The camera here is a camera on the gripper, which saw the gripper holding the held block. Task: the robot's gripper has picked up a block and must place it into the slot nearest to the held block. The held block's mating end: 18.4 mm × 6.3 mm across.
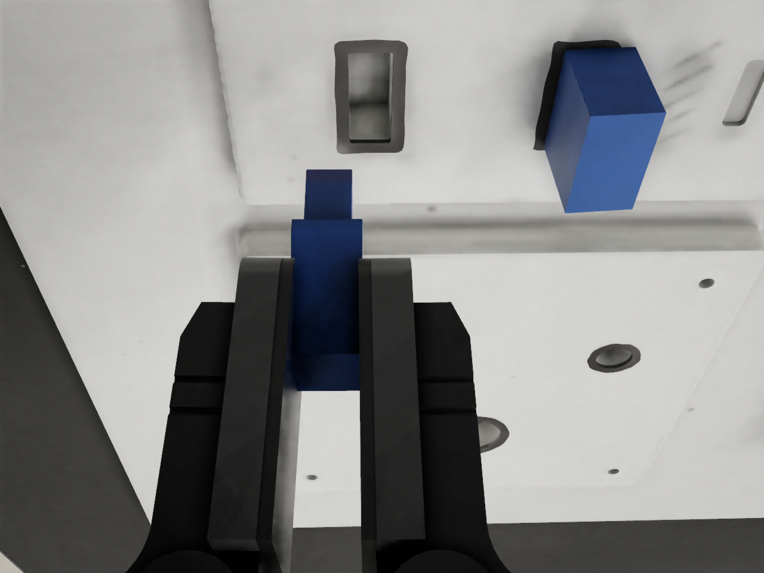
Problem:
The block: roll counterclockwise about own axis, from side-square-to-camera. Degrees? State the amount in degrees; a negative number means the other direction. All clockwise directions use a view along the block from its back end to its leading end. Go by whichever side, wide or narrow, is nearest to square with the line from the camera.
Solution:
3
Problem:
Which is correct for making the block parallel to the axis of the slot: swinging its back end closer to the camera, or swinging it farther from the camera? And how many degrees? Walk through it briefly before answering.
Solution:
Leading end at (331, 212)
20 mm back along its center line: (328, 328)
If it were straight, that would be at (330, 323)
The difference has a component of 6.1 px farther from the camera
At about 4.45 px/mm, that's 6.1 / 4.45 = 1.4 mm
Its back end leans asin(1.4 / 20) = 4° that way, so its leading end points closer to the camera
Answer: 4 deg closer
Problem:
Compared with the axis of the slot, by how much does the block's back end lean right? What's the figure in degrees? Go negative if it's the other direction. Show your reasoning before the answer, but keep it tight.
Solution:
Leading end at (331, 212)
20 mm back along its center line: (328, 328)
If it were straight, that would be at (330, 323)
The difference has a component of 2.2 px left
At about 7.58 px/mm, that's 2.2 / 7.58 = 0.3 mm
Its back end leans asin(0.3 / 20) = 1° that way, so its leading end points right
Answer: -1
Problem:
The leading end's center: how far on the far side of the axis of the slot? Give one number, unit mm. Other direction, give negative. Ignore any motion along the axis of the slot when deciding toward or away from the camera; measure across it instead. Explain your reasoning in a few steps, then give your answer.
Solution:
Leading end at (331, 212), slot at (370, 100)
Gap along the axis ≈ 29.0 mm
Pushed straight in, it lands at (333, 85)
Its miss has a component of 14.8 px closer to the camera
Scale that way ≈ 4.75 px/mm
Offset = 14.8 / 4.75 = 3.1 mm
Answer: -3.1
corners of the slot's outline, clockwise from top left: (347, 52), (394, 52), (391, 143), (349, 143)
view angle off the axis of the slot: 39 deg
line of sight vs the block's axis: 50 deg
